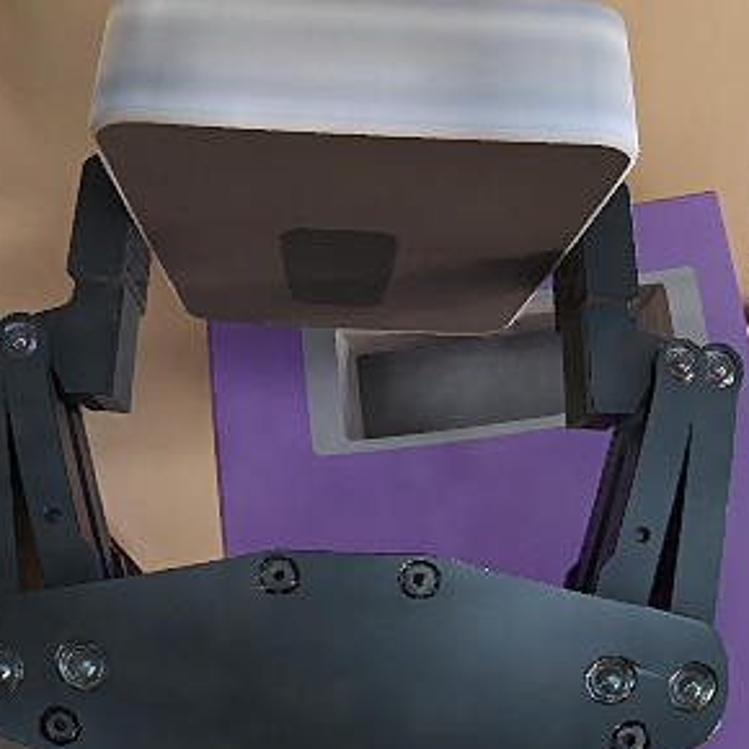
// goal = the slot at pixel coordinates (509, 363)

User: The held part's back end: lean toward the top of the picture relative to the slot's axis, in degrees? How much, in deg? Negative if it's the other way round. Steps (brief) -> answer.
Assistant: Leading end at (348, 285)
50 mm back along its center line: (356, 189)
If it were straight, that would be at (304, 204)
The difference has a component of 15.6 px toward the top of the picture
At about 6.85 px/mm, that's 15.6 / 6.85 = 2.3 mm
Its back end leans asin(2.3 / 50) = 3° that way, so its leading end points toward the bottom of the picture
Final answer: 3

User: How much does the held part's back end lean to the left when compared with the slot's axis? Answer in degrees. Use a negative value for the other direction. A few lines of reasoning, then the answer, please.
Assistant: Leading end at (348, 285)
50 mm back along its center line: (356, 189)
If it were straight, that would be at (304, 204)
The difference has a component of 51.2 px to the right
At about 7.15 px/mm, that's 51.2 / 7.15 = 7.2 mm
Its back end leans asin(7.2 / 50) = 8° that way, so its leading end points to the left
Final answer: -8

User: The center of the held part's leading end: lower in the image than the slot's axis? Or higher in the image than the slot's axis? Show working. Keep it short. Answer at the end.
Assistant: Leading end at (348, 285), slot at (509, 363)
Gap along the axis ≈ 5.9 mm
Pushed straight in, it lands at (352, 292)
Its miss has a component of 73.5 px toward the top of the picture
Scale that way ≈ 5.12 px/mm
Offset = 73.5 / 5.12 = 14.4 mm
Final answer: Higher

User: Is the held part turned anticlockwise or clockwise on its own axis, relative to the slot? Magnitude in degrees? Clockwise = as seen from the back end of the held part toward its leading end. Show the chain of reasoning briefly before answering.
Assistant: Across its leading end, its midline runs from (204, 277) to (491, 290)
Matched to the slot, that would run from (204, 294) to (490, 272)
So it's rolled about 7° clockwise
Final answer: 7° clockwise
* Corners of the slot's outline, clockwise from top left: (334, 327), (664, 281), (685, 392), (345, 441)
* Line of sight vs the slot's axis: 8°
